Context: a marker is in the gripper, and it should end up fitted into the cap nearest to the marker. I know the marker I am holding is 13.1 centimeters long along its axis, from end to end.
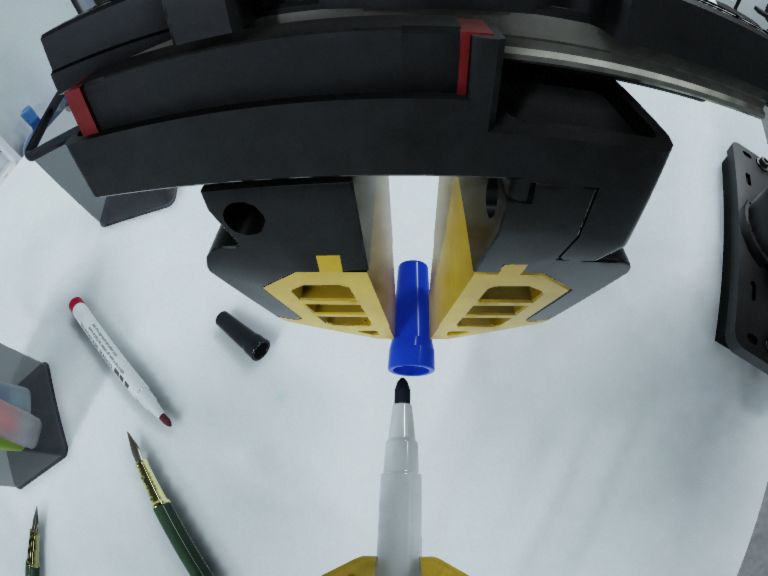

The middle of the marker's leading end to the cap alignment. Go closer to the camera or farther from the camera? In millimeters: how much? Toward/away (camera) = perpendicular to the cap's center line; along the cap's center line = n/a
Closer, 2 mm

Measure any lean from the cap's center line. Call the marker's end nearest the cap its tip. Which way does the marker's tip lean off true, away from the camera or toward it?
Away

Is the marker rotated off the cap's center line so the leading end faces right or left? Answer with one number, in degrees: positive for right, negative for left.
-1

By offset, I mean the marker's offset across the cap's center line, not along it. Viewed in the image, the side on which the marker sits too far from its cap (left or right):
Left

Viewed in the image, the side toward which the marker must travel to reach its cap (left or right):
Right
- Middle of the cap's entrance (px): (411, 371)
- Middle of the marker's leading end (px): (402, 378)
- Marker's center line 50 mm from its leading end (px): (399, 549)
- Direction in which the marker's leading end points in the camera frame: [0.03, -0.82, 0.57]
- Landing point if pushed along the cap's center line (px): (402, 372)
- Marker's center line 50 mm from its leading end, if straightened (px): (395, 546)
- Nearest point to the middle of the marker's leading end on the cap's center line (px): (411, 376)
